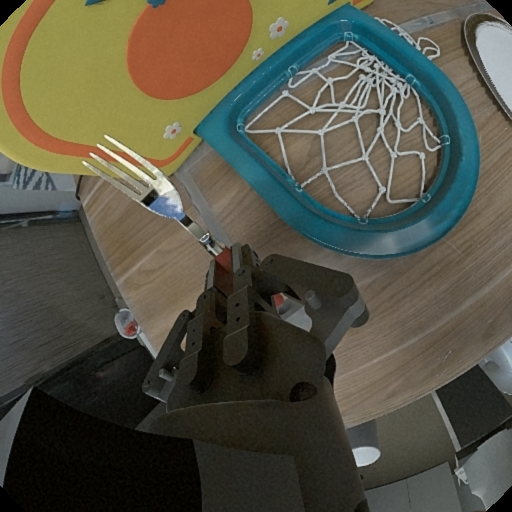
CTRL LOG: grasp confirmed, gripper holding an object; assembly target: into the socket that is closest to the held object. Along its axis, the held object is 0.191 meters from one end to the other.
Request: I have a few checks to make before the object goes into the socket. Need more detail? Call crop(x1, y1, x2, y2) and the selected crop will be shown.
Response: crop(260, 260, 360, 360)
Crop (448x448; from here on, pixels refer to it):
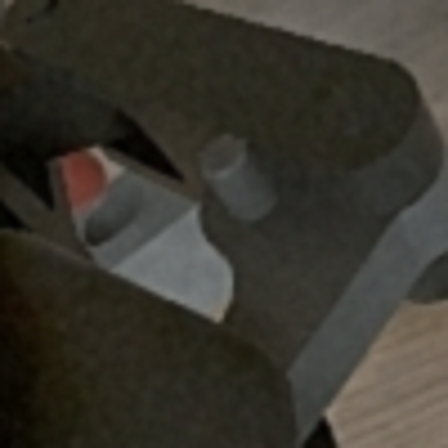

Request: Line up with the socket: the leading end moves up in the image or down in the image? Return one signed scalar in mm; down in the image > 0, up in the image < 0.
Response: -1.1

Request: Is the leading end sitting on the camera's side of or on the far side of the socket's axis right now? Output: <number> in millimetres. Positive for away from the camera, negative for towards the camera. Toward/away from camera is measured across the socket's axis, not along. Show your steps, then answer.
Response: Leading end at [82, 198], socket at [113, 215]
Gap along the axis ≈ 19.2 mm
Pushed straight in, it lands at [135, 237]
Its miss has a component of 30.4 px towards the camera
Scale that way ≈ 3.0 px/mm
Offset = 30.4 / 3.0 = 10.1 mm
Final answer: -10.1

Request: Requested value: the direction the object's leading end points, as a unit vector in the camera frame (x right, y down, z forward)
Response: [0.55, 0.56, 0.62]

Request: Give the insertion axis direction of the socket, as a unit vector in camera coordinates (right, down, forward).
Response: [0.67, 0.57, 0.48]
